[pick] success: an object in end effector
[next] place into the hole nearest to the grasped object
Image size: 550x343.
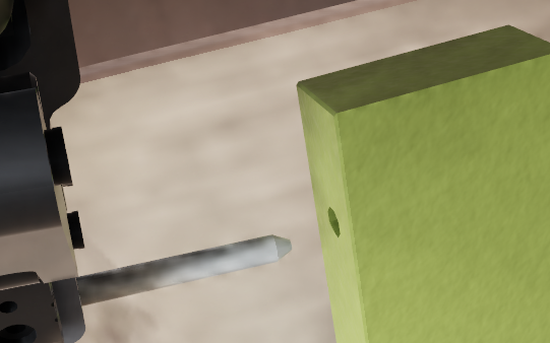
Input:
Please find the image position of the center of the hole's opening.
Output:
[333, 222]

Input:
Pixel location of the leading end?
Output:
[290, 244]

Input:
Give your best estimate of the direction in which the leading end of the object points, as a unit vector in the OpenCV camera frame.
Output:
[0.97, -0.21, 0.10]

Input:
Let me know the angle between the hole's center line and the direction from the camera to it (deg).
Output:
75 deg

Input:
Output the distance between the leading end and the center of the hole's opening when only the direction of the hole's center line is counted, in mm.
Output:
9.5 mm

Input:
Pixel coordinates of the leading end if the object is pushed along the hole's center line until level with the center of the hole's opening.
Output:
[338, 230]

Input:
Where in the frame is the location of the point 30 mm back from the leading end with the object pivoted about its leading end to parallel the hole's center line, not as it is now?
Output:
[136, 290]

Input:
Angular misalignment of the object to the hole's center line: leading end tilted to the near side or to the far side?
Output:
Near side

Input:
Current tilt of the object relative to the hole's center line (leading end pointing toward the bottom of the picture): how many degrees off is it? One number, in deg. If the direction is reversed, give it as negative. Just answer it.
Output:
4

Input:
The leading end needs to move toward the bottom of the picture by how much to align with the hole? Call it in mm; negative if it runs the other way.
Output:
-1.7

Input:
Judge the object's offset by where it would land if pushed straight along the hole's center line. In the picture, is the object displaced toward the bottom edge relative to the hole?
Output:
Yes
